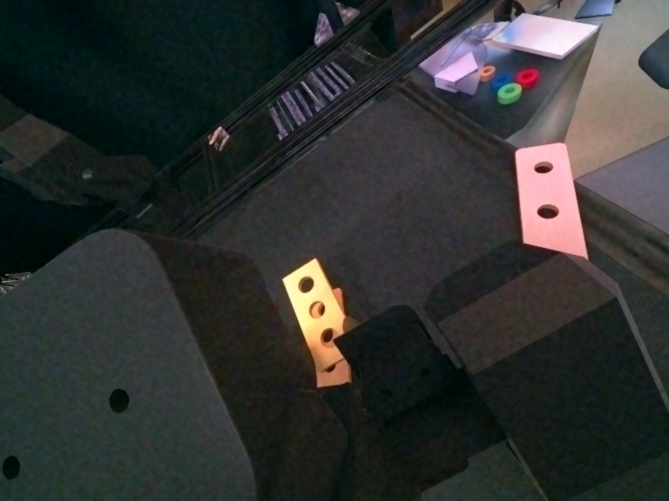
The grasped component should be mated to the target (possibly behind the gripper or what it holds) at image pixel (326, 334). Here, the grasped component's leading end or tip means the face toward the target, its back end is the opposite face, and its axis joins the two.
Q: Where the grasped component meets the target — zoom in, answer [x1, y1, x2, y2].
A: [210, 210, 440, 440]
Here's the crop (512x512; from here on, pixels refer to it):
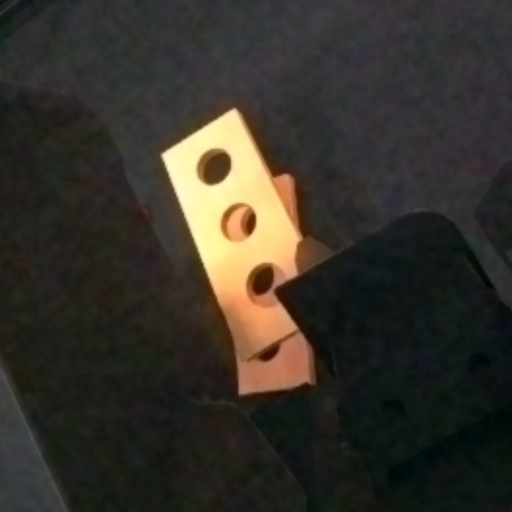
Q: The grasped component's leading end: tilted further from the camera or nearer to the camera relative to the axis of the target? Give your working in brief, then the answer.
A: If it were straight, the grasped component would be seen about 33° from end-on
It's seen about 27° from end-on
Its back end leans 33 - 27 = 6° nearer to the camera, so its leading end points further from the camera
Answer: further
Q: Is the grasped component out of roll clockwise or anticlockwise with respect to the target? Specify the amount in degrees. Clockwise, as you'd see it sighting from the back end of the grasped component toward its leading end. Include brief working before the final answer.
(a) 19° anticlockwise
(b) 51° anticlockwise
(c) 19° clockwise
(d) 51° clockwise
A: Across its leading end, its midline runs from (204, 250) to (284, 201)
Matched to the target, that would run from (200, 235) to (289, 216)
So it's rolled about 19° anticlockwise
Answer: a
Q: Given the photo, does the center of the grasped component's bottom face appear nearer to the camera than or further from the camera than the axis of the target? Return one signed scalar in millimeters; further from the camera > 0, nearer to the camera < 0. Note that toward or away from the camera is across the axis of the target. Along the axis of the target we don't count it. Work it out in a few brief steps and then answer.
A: Leading end at (244, 225), target at (259, 277)
Gap along the axis ≈ 30.4 mm
Pushed straight on, it lands at (286, 248)
Its miss has a component of 13.0 px nearer to the camera
Scale that way ≈ 2.56 px/mm
Offset = 13.0 / 2.56 = 5.1 mm
Answer: -5.1
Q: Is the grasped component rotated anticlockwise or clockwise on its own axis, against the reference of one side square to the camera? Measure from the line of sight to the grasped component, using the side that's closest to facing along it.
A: clockwise
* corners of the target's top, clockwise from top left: (218, 191), (289, 172), (311, 386), (226, 398)
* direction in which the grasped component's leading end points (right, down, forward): [0.35, 0.41, 0.84]
